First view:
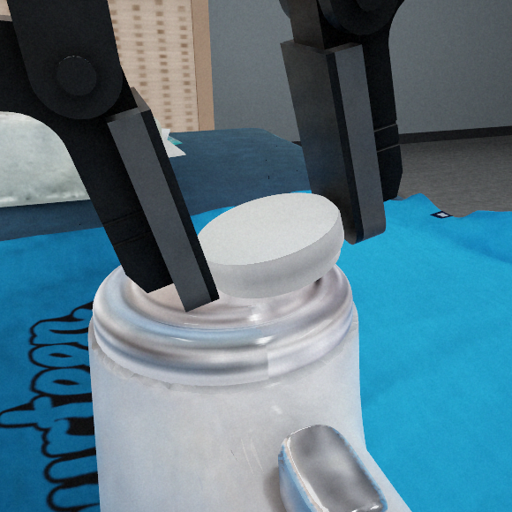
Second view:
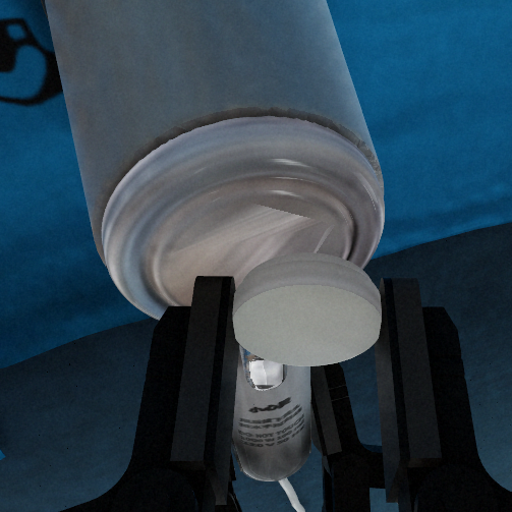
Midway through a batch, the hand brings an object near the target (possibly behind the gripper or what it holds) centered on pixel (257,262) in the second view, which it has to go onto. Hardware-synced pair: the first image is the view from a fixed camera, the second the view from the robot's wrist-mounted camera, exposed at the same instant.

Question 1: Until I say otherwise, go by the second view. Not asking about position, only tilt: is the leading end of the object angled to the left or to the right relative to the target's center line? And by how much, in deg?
right, 15 degrees

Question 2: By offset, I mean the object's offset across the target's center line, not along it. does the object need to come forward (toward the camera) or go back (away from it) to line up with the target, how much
forward, 8.8 mm

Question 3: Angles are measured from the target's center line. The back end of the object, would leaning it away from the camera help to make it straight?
Yes

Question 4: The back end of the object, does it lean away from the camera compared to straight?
No
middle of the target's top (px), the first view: (226, 271)
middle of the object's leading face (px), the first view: (276, 260)
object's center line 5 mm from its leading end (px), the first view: (270, 239)
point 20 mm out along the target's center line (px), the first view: (221, 181)
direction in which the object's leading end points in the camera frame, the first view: [0.21, 0.84, 0.50]
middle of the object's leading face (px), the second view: (307, 294)
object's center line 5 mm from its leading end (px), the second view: (307, 315)
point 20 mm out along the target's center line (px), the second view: (281, 347)
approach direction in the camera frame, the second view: [-0.29, -0.76, 0.58]
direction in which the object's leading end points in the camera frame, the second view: [-0.04, -0.79, 0.62]
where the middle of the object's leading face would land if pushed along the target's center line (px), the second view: (302, 277)
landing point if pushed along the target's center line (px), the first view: (276, 280)

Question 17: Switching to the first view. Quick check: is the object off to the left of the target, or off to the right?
It's off to the right.
